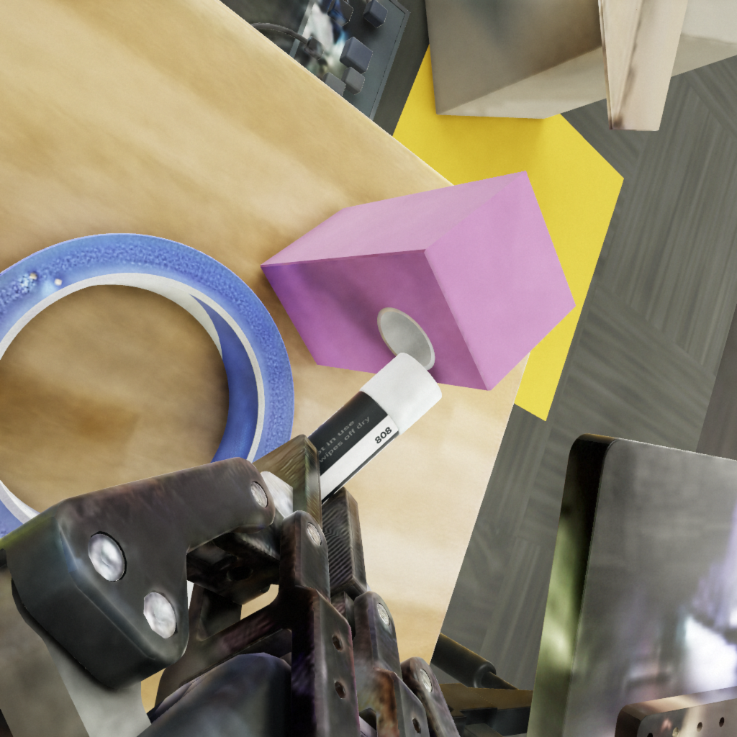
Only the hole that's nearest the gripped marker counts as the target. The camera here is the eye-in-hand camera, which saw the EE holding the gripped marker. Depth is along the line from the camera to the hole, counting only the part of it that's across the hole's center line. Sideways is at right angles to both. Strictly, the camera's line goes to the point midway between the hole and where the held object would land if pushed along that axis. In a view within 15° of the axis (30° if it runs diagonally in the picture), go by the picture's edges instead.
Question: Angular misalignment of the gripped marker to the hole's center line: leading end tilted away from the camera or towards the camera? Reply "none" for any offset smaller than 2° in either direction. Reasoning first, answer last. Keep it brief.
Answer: If it were straight, the gripped marker would be seen about 61° from end-on
It's seen about 75° from end-on
Its back end leans 75 - 61 = 14° away from the camera, so its leading end points towards the camera
Answer: Towards
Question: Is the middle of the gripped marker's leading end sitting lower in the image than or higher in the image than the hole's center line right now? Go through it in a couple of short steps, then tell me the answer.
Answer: Leading end at (420, 375), hole at (405, 339)
Gap along the axis ≈ 2.9 mm
Pushed straight in, it lands at (427, 369)
Its miss has a component of 36.9 px down in the image
Scale that way ≈ 3.36 px/mm
Offset = 36.9 / 3.36 = 11.0 mm
Answer: Lower
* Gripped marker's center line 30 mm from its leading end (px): (345, 442)
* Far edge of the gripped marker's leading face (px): (414, 379)
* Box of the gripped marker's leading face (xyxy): [399, 352, 442, 398]
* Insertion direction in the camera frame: [0.69, -0.59, 0.43]
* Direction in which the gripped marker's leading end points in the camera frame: [0.73, -0.65, 0.21]
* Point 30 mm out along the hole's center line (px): (333, 401)
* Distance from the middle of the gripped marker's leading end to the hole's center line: 11.2 mm
